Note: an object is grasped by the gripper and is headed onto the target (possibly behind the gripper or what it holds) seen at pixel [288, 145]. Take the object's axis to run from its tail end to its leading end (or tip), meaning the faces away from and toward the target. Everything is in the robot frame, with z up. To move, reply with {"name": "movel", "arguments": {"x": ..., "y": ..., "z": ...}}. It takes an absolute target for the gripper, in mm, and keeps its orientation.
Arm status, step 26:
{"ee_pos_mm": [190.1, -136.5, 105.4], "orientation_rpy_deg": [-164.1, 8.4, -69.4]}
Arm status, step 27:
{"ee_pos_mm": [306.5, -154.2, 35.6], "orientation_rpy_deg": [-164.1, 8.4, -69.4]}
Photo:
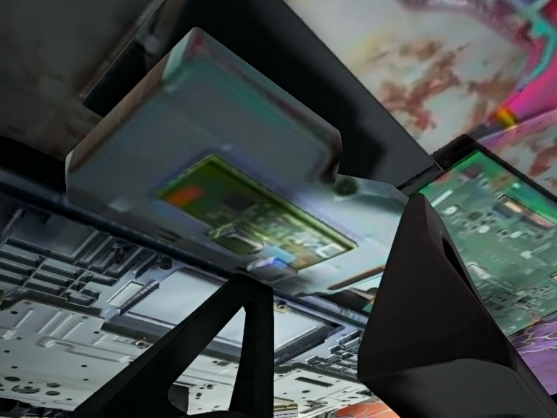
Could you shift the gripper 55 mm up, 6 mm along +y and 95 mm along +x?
{"name": "movel", "arguments": {"x": 401.5, "y": -148.2, "z": 90.6}}
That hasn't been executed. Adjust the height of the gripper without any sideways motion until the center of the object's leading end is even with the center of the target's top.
{"name": "movel", "arguments": {"x": 306.5, "y": -154.2, "z": 4.9}}
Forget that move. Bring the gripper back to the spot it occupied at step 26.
{"name": "movel", "arguments": {"x": 190.1, "y": -136.5, "z": 105.4}}
